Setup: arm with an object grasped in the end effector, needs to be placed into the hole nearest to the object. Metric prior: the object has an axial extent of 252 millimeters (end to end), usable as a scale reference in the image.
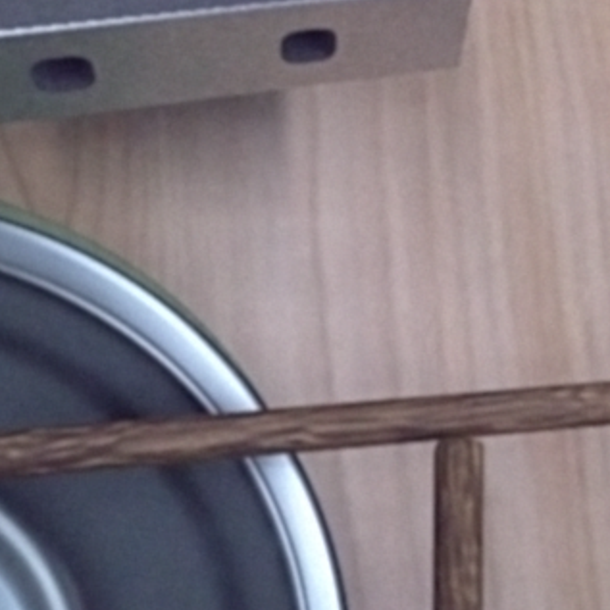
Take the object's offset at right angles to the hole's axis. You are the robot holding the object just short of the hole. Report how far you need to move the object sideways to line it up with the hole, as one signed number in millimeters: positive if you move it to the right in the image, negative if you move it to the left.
-9 mm

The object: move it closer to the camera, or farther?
Closer

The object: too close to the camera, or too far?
Too far

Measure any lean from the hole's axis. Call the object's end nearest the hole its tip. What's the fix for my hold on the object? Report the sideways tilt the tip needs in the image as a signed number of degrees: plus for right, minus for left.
-14°

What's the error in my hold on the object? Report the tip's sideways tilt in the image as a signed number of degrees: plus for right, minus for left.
14°

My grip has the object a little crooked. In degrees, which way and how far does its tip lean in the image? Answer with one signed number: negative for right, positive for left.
-14°
